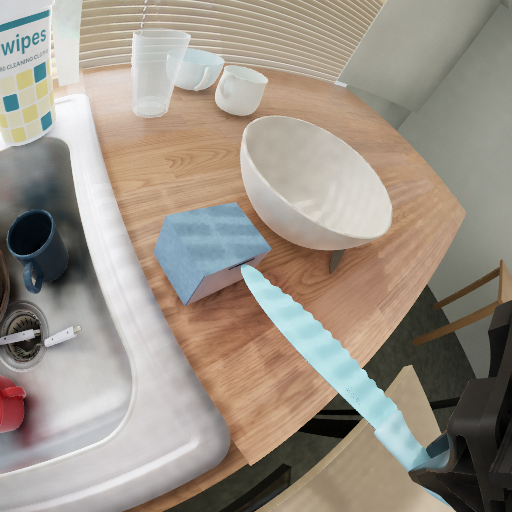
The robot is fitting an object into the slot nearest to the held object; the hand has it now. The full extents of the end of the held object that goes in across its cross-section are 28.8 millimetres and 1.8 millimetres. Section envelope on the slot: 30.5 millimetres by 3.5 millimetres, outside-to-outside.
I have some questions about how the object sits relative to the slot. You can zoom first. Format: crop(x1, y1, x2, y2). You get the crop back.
crop(230, 240, 360, 370)
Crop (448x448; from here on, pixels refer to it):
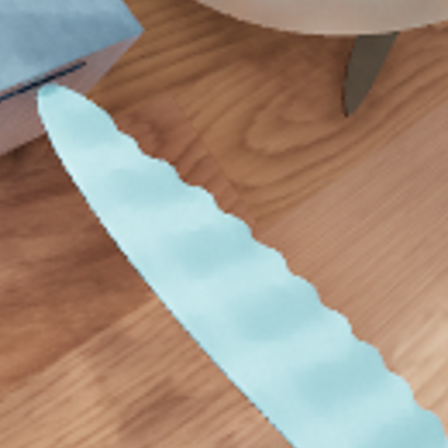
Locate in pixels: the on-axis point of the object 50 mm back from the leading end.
[186, 247]
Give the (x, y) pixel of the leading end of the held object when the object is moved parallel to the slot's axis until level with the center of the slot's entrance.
[43, 81]
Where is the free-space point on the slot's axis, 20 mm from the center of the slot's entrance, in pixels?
[94, 150]
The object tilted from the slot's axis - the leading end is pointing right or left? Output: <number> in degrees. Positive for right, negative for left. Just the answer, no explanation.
-4
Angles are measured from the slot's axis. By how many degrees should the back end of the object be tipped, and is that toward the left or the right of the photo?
4°, toward the left.
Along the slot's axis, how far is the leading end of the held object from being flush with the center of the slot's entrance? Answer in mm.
1.2 mm
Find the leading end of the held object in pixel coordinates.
[46, 85]
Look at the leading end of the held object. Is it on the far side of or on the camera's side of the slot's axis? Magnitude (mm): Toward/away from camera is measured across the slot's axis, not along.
Can't tell exactly from this view: probably between 7.0 mm to the camera's side and 7.0 mm to the far side. A closer look or another angle would help.
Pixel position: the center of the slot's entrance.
[43, 81]
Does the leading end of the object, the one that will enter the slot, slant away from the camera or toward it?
away
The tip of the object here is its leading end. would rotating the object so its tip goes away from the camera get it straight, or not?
no
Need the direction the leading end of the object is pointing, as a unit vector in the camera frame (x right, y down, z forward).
[-0.60, -0.66, 0.45]
